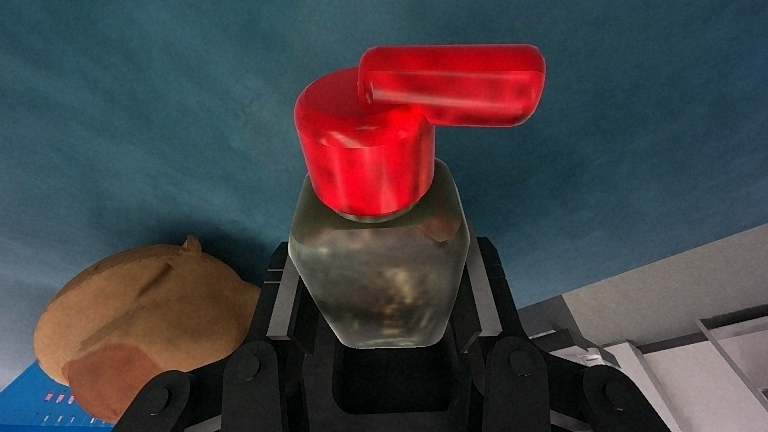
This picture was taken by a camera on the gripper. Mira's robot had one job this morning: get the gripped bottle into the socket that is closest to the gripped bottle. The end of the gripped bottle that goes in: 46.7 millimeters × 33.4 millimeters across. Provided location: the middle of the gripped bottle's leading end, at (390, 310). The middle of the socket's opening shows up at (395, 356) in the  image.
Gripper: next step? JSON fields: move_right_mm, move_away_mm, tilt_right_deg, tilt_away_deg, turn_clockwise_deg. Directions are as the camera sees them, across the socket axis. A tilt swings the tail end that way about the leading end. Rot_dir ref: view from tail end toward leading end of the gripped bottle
{"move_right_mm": 3.4, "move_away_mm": -17.6, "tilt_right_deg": 4, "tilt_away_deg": 1, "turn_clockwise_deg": -2}
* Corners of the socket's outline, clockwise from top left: (337, 313), (448, 309), (468, 409), (328, 415)
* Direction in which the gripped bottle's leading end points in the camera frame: [0.07, 0.66, 0.75]
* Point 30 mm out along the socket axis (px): (397, 330)
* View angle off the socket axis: 15°
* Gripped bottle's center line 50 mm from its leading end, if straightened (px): (392, 244)
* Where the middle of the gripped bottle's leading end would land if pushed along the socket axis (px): (390, 315)
